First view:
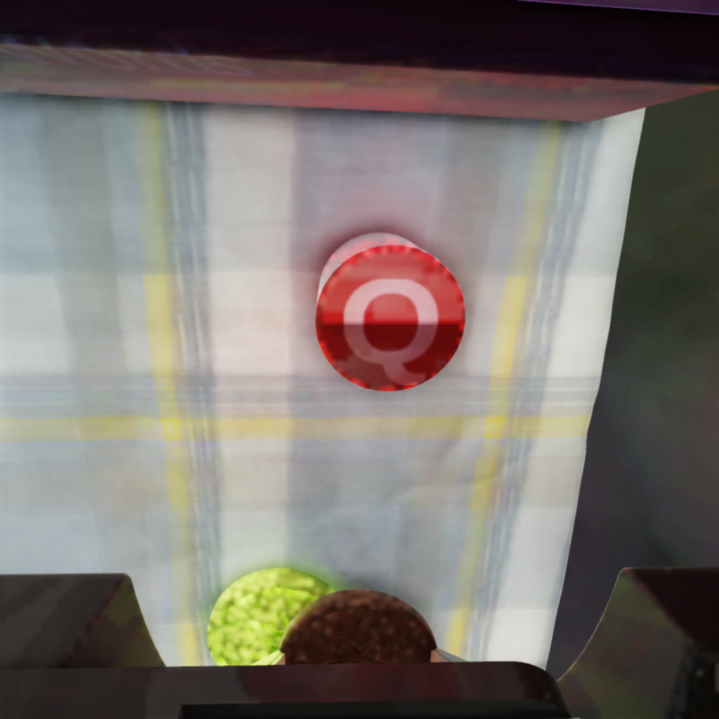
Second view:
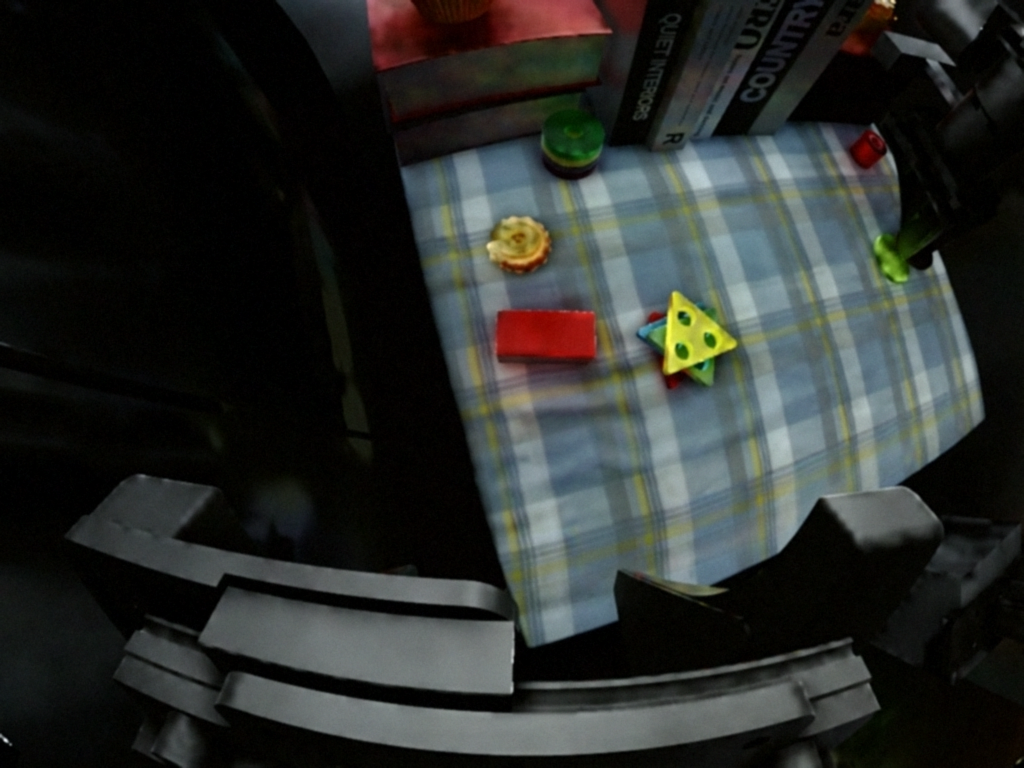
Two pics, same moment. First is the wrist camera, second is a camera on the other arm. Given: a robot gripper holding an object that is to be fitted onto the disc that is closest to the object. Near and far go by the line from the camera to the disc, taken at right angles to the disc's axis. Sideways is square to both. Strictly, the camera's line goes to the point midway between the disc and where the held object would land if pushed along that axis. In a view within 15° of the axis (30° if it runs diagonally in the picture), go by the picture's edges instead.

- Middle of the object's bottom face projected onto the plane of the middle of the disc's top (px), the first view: [356, 635]
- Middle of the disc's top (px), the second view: [894, 257]
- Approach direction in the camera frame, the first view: [-0.06, -0.34, 0.94]
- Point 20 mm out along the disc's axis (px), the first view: [268, 706]
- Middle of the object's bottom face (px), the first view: [358, 655]
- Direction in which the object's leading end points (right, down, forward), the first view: [-0.04, -0.11, 0.99]
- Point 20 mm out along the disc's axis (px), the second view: [908, 249]
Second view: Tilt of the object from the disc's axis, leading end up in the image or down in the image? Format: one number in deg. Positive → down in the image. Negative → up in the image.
13
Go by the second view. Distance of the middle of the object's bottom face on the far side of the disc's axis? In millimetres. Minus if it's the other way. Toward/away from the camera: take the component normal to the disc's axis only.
25.1
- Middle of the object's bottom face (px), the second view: [912, 250]
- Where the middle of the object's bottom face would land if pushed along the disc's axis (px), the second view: [908, 253]
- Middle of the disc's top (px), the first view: [276, 641]
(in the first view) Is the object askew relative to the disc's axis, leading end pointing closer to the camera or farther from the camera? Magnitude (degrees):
Farther, 13°
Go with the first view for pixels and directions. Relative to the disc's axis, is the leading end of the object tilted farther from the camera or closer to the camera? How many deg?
Farther, 13°
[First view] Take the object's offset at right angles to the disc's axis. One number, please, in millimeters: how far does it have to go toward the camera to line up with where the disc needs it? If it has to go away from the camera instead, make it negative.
-2.2 mm
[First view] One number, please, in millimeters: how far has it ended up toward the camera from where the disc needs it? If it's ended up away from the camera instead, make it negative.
+2.2 mm
